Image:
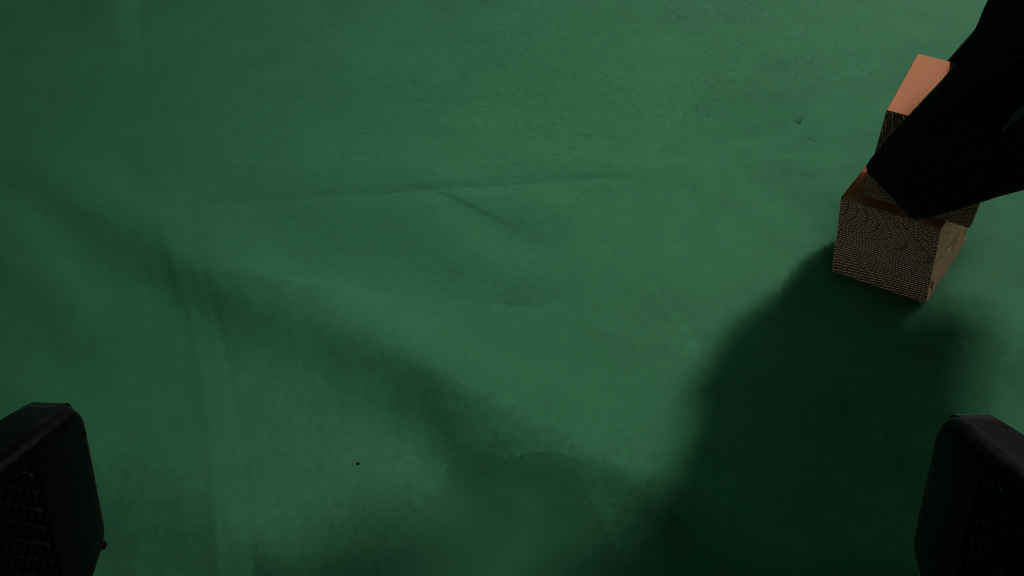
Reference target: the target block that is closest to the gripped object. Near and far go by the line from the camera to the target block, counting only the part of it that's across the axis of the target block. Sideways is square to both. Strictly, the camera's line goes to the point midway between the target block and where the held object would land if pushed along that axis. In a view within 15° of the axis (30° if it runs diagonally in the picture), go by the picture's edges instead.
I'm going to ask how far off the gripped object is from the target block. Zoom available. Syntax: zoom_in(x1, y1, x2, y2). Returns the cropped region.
zoom_in(694, 50, 1024, 380)
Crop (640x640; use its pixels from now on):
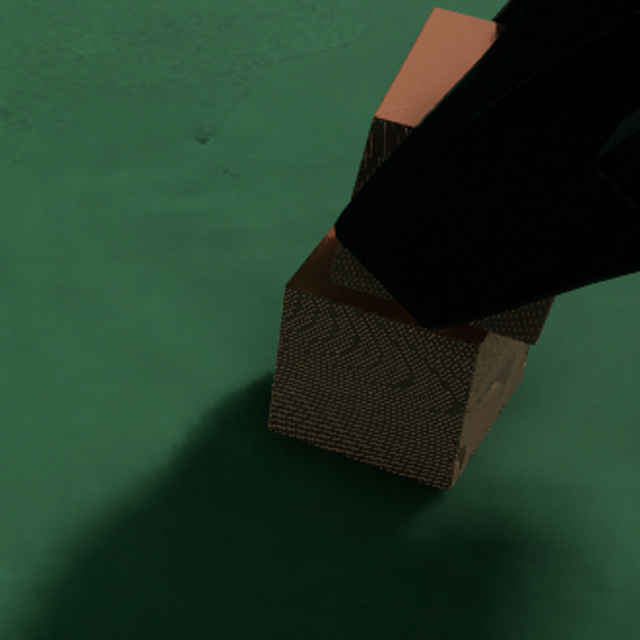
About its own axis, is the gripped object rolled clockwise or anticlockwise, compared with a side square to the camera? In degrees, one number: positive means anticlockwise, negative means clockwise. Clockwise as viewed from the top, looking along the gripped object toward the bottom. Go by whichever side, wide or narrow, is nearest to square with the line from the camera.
-4.0
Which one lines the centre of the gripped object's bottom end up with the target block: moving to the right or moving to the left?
left
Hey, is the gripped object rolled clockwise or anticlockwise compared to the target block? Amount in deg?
6.8° anticlockwise
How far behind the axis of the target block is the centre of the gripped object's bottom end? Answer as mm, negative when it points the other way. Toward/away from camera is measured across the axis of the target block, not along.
-3.8
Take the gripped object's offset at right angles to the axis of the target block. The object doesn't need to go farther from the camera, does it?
Yes, it does.
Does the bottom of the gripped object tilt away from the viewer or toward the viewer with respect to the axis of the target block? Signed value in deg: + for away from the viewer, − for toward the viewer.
+0.8
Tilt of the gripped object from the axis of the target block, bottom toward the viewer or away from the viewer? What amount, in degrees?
0.8° away
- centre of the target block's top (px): (420, 259)
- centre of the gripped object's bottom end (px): (457, 254)
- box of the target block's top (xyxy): [282, 180, 557, 347]
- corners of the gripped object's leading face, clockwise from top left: (386, 169), (584, 226), (535, 347), (327, 282)
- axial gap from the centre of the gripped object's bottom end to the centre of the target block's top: 4.6 mm
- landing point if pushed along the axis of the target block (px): (452, 278)
